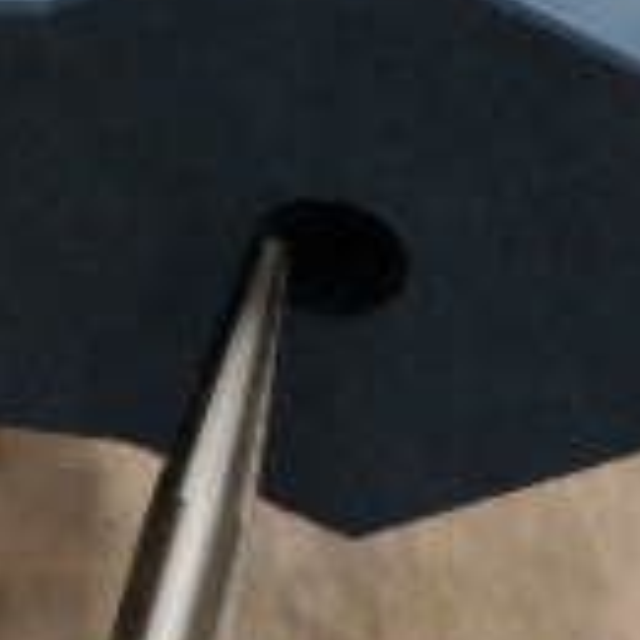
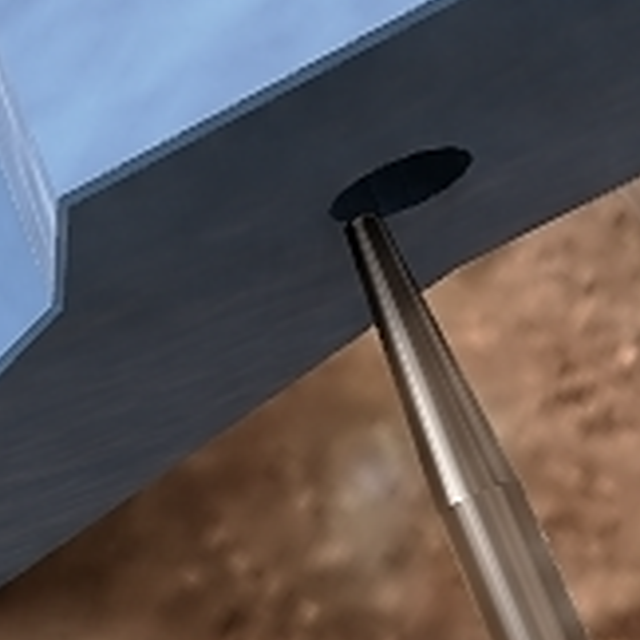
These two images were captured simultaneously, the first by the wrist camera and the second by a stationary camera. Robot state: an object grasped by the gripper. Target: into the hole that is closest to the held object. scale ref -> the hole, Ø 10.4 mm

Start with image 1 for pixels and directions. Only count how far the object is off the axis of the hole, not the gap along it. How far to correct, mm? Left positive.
-3.6 mm
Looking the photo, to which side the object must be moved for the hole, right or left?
Right
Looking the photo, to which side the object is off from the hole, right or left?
Left
